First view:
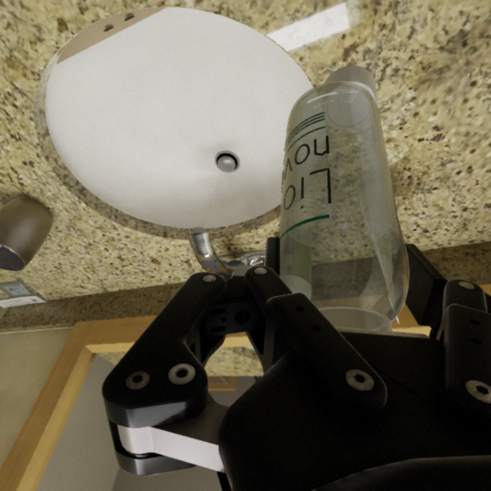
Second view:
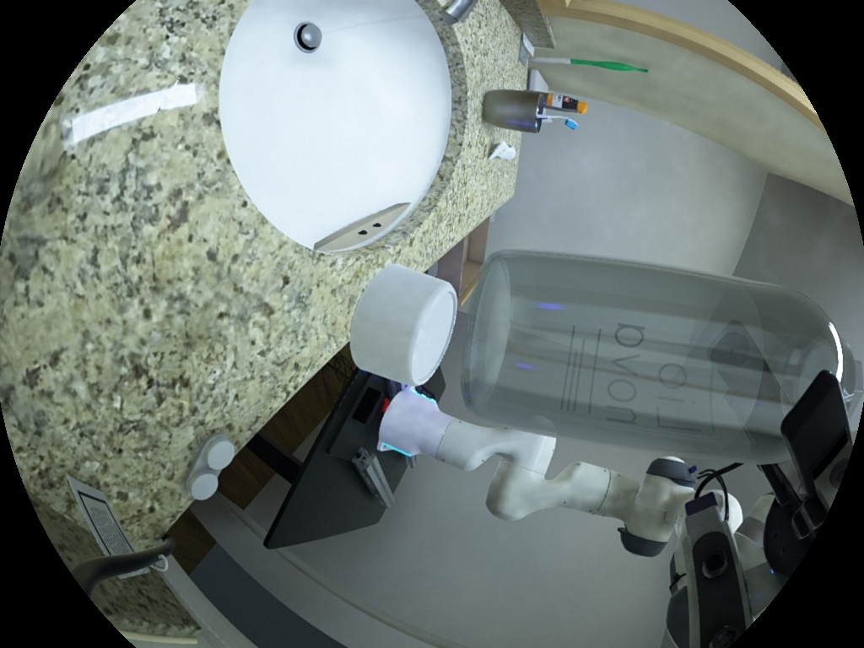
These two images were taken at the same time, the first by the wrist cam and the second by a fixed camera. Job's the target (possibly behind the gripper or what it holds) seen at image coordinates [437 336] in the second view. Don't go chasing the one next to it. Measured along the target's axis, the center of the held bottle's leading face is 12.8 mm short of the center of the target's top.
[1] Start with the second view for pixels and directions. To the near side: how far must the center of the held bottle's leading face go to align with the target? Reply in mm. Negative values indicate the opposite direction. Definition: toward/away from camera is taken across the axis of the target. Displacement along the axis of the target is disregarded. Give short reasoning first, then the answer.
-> The second view: leading end at (487, 333), target at (437, 336)
The first view: leading end at (331, 119), target at (349, 107)
Let g be the gap along the axis, d the offset away from the second view's camera, and s the offset downward in the second view
s ≈ -6.2 mm
In the second view it looks 15.2 mm out along the axis: 0.95 g + 0.3 d + 0.01 s = 15.2
In the first view it looks -11.8 mm across the axis (right is positive): -0.77 d + 0.64 s = -11.8
Solving: g = 12.9 mm, d = 10.2 mm
Answer: +10.2
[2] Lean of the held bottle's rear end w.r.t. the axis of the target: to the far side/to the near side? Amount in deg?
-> 5 degrees to the near side
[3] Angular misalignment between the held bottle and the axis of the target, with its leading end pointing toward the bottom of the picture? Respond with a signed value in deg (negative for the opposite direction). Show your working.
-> Leading end at (487, 333)
50 mm back along its center line: (638, 355)
If it were straight, that would be at (628, 380)
The difference has a component of 25.5 px toward the top of the picture
At about 3.18 px/mm, that's 25.5 / 3.18 = 8.0 mm
Its rear end leans asin(8.0 / 50) = 9° that way, so its leading end points toward the bottom of the picture
Answer: +9
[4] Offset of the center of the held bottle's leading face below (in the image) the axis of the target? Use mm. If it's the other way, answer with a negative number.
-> -6.2
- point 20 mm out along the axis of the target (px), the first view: (351, 122)
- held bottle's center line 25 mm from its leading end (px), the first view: (332, 147)
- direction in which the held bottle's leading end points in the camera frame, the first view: [0.10, -0.86, 0.49]
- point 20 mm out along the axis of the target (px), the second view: (499, 358)
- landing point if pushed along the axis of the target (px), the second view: (451, 321)
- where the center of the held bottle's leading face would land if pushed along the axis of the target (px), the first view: (330, 109)
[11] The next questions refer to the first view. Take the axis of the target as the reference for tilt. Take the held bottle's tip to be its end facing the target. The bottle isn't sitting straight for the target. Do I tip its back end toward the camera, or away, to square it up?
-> Toward
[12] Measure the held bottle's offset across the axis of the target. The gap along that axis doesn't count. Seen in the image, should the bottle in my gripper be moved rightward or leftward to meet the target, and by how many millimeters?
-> Rightward, 11.9 mm
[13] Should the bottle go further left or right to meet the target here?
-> right
